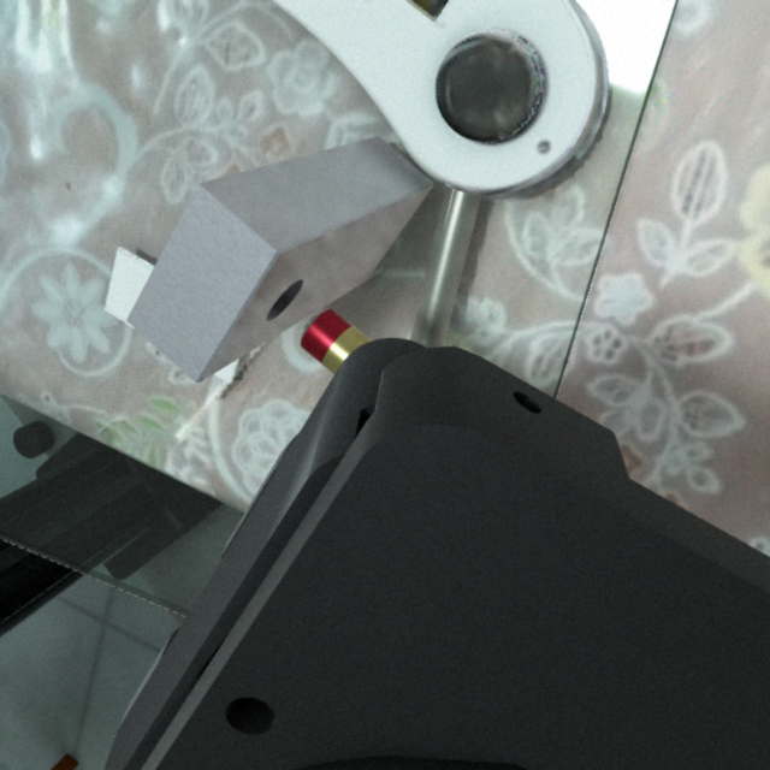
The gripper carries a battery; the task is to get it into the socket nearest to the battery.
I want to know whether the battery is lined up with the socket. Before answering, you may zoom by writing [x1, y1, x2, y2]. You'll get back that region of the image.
[210, 220, 370, 380]
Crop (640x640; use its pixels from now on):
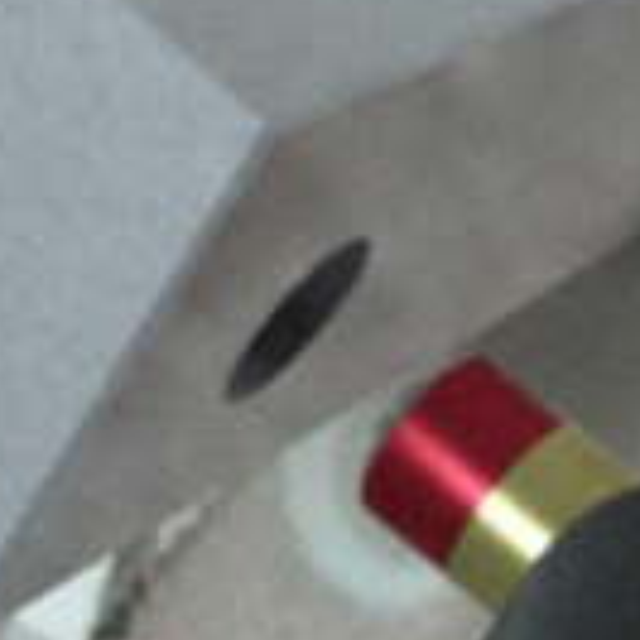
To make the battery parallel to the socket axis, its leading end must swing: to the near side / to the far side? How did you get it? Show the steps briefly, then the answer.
If it were straight, the battery would be seen about 79° from end-on
It's seen about 76° from end-on
Its rear end leans 79 - 76 = 3° to the near side, so its leading end points to the far side
Final answer: Near side
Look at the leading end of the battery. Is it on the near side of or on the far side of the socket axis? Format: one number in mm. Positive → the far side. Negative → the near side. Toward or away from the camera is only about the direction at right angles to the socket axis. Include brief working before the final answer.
Leading end at (398, 408), socket at (297, 321)
Gap along the axis ≈ 8.2 mm
Pushed straight in, it lands at (280, 306)
Its miss has a component of 22.6 px to the near side
Scale that way ≈ 4.35 px/mm
Offset = 22.6 / 4.35 = 5.2 mm
Final answer: -5.2
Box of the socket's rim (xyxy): [224, 238, 370, 403]
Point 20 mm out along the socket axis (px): (577, 564)
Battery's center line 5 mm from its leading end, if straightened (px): (470, 470)
